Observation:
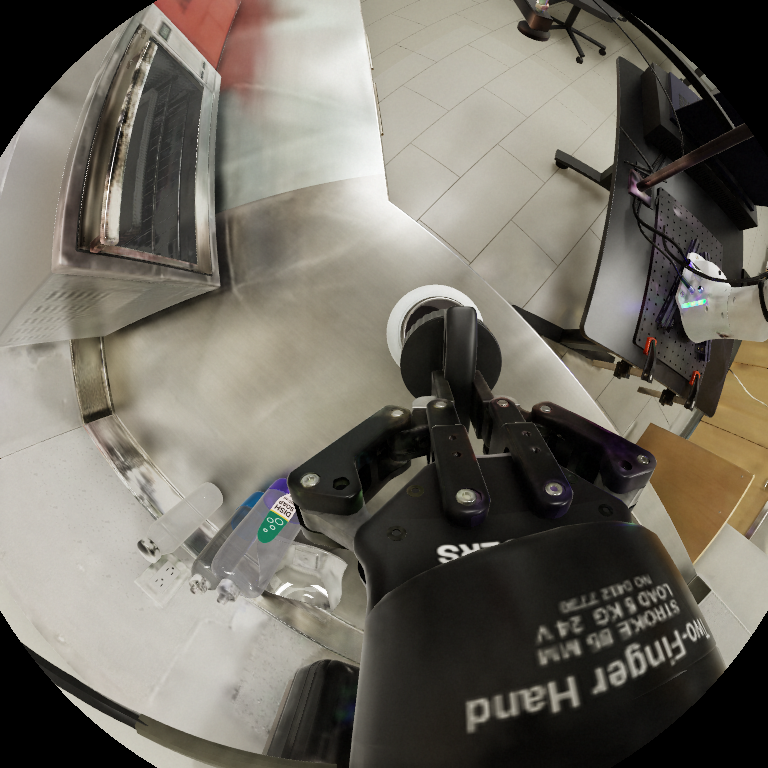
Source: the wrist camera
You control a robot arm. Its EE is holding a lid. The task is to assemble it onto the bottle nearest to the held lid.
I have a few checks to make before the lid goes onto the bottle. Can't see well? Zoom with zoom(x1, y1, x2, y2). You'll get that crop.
zoom(360, 270, 560, 470)
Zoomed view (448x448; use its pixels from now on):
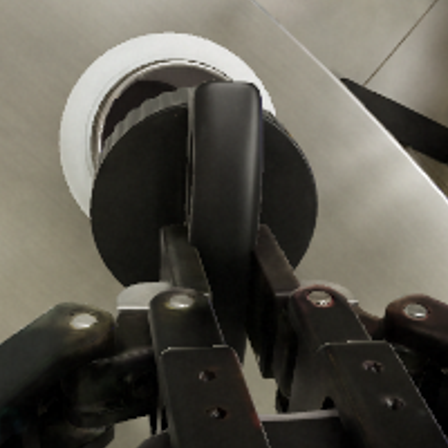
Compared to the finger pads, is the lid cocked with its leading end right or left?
right
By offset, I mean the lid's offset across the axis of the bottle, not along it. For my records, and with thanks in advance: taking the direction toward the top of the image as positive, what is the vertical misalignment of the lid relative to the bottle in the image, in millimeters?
-14.5 mm
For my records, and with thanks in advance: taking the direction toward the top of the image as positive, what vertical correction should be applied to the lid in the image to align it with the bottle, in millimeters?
+14.5 mm
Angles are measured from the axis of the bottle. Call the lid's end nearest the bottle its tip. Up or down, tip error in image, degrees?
Up 15°
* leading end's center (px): [199, 191]
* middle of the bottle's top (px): [179, 144]
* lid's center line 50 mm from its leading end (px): [216, 259]
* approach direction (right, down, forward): [0.08, -0.17, 0.98]
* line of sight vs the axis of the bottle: 6°
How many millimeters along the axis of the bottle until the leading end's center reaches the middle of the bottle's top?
Can't tell exactly from nearly end-on: probably 12 to 37 mm. A look from the side would help.
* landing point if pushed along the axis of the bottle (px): [191, 186]
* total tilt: 16°
